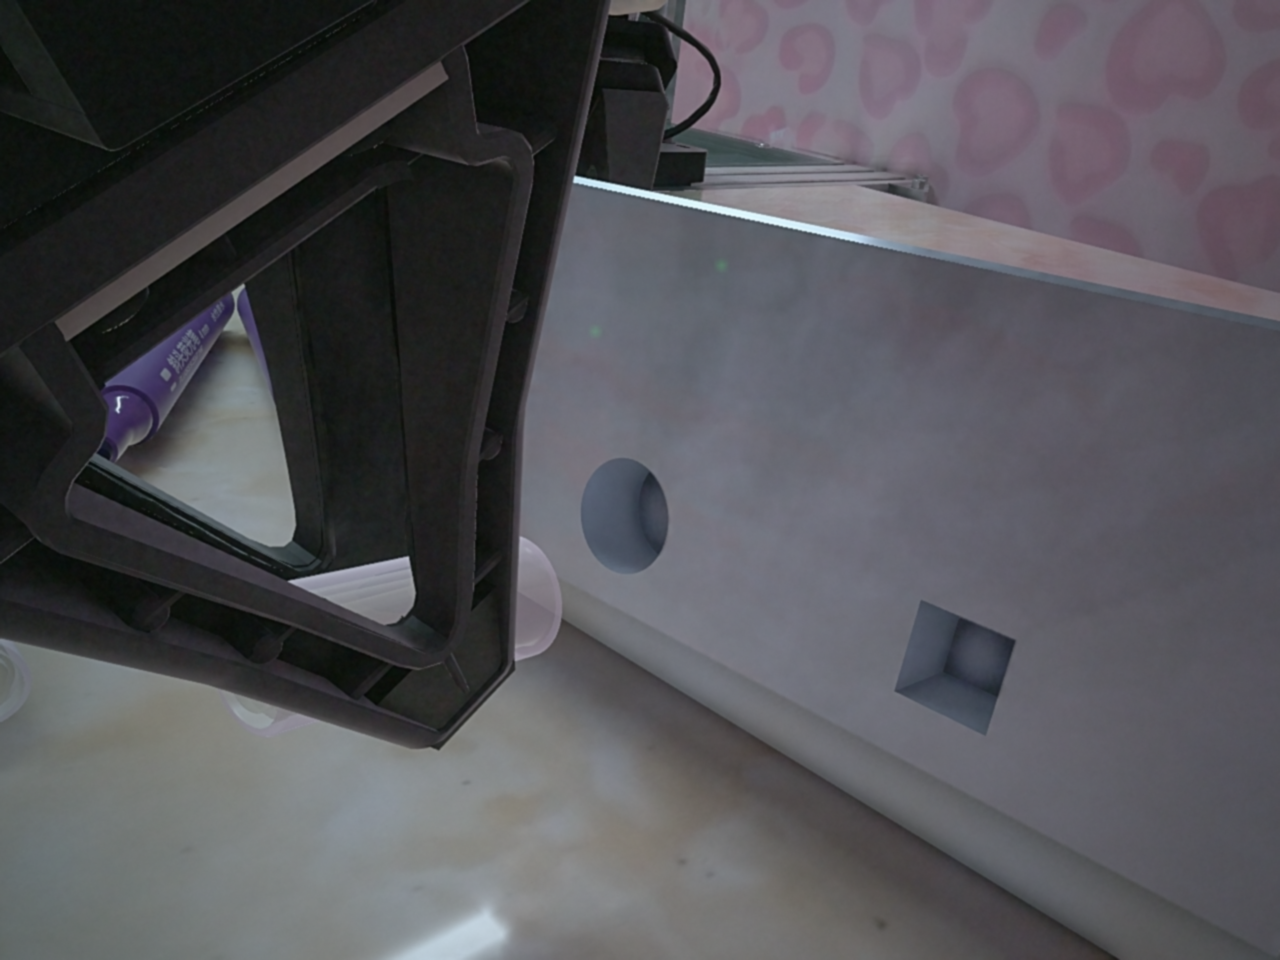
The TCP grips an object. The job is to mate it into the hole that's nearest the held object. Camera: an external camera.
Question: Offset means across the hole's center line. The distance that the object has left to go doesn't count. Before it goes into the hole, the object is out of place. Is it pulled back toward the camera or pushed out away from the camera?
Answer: Pulled back
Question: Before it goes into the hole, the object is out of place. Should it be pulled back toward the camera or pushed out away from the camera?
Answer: Pushed out
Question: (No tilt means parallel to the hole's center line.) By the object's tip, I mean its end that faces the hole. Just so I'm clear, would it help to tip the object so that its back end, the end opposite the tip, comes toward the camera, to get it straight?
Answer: Yes
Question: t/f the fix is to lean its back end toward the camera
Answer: true
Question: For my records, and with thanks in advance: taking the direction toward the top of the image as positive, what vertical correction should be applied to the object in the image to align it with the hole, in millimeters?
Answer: +8.6 mm
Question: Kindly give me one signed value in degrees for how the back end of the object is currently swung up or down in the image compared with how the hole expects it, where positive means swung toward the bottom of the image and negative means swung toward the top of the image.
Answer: +3.8°
